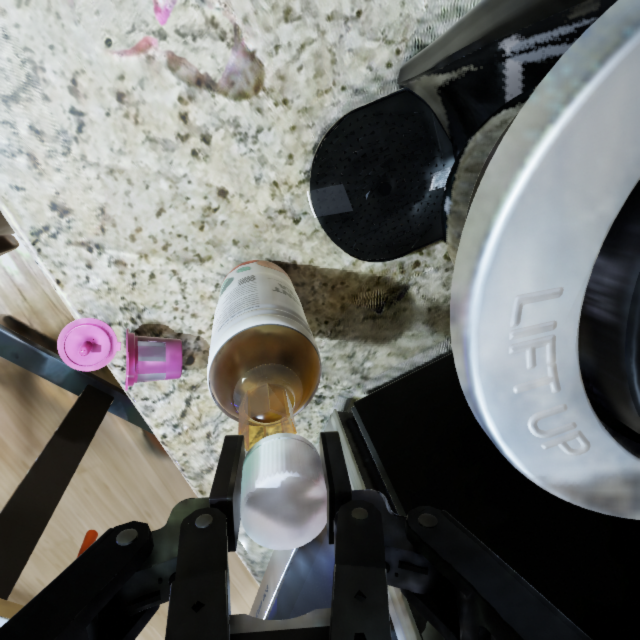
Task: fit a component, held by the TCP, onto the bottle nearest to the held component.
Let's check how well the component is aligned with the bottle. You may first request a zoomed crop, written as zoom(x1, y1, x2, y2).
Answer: zoom(180, 370, 410, 600)
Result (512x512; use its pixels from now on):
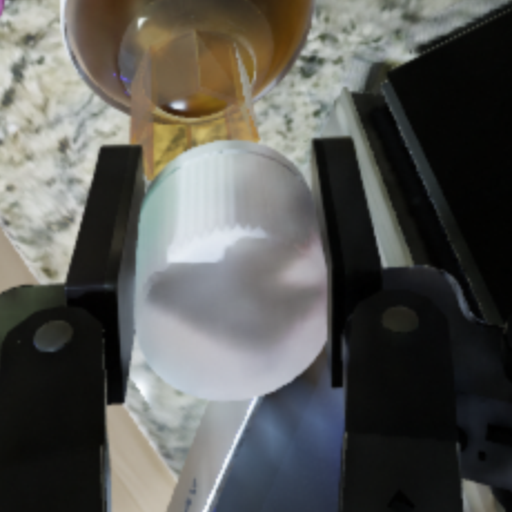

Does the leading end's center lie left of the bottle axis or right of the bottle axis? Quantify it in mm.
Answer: Right, 4.2 mm

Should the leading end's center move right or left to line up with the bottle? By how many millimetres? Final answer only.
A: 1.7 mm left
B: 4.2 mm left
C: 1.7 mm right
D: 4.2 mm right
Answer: B

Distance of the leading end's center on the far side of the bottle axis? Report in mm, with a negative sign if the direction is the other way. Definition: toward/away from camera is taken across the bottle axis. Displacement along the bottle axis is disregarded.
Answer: -2.8

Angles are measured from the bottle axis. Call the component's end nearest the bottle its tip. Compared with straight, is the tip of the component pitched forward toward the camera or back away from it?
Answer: The tip is pitched back away from the camera.

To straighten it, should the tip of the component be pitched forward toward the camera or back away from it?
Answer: The tip should be pitched forward toward the camera.
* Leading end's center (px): [227, 219]
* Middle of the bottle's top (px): [195, 141]
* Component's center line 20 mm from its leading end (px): [236, 298]
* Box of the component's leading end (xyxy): [138, 139, 313, 294]
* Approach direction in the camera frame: [-0.17, -0.36, 0.91]
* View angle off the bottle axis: 37°
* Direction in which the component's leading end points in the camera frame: [-0.16, -0.26, 0.95]
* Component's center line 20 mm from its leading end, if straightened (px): [239, 310]
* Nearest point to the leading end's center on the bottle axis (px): [204, 235]
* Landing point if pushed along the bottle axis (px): [215, 126]
